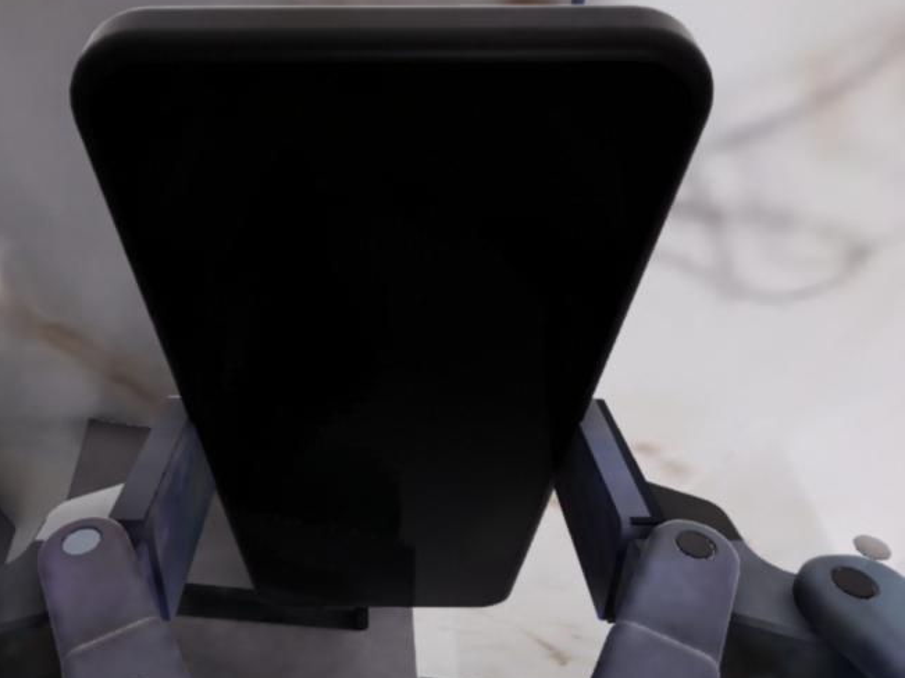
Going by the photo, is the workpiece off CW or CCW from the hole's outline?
It's off 2.1° CW.
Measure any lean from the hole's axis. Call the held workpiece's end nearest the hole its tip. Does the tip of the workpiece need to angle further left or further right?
Further left
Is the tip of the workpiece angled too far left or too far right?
Too far right
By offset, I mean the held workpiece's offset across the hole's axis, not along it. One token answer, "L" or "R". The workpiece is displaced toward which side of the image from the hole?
R
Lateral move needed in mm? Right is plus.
-32.1 mm
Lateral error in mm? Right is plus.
32.1 mm
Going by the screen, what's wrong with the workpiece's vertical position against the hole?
It's low
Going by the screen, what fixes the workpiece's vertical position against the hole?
Bring it higher
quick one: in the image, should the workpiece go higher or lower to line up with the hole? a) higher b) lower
a
